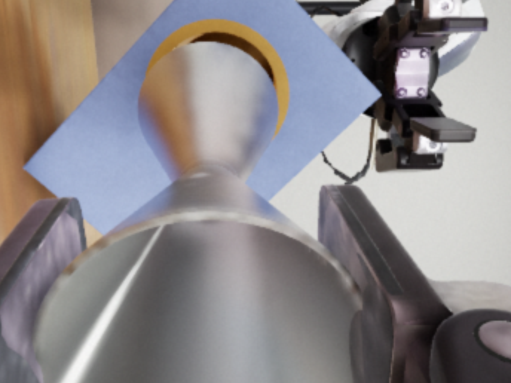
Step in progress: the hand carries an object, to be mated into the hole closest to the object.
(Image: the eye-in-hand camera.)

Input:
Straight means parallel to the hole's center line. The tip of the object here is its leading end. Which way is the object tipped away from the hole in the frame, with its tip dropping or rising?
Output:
rising
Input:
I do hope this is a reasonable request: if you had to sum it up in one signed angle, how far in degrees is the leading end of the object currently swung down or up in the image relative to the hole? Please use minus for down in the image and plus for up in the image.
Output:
+6°
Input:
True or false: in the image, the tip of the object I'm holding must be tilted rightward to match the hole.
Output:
True
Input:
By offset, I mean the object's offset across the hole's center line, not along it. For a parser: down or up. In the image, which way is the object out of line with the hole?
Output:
down
